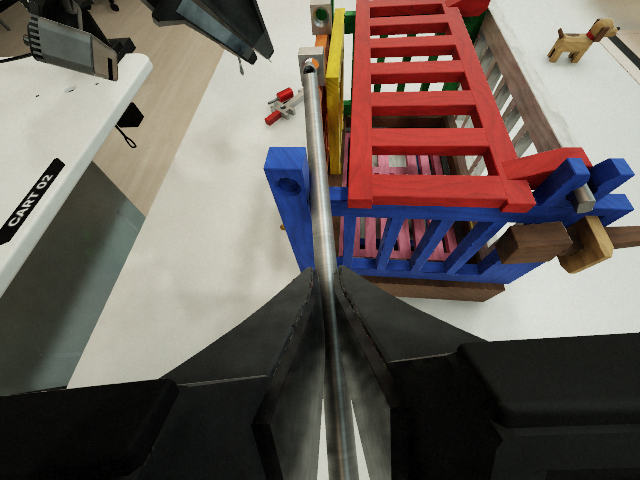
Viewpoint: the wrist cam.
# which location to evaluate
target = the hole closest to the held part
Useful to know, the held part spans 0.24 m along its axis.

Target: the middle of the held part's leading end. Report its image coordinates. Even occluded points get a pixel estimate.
[308, 65]

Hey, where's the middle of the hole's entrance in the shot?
[311, 67]

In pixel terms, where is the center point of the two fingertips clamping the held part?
[327, 280]

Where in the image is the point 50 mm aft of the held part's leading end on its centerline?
[314, 130]

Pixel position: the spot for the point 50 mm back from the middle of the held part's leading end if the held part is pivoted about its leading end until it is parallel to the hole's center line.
[296, 123]

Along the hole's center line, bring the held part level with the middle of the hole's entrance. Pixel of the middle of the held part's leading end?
[309, 61]

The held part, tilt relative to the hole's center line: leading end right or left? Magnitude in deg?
left, 10 degrees

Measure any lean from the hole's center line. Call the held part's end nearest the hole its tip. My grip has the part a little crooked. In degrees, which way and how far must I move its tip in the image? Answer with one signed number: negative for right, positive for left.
-10°

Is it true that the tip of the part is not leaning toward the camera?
No

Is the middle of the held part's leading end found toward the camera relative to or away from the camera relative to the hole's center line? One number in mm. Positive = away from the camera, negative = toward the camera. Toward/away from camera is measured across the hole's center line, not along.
-3.0
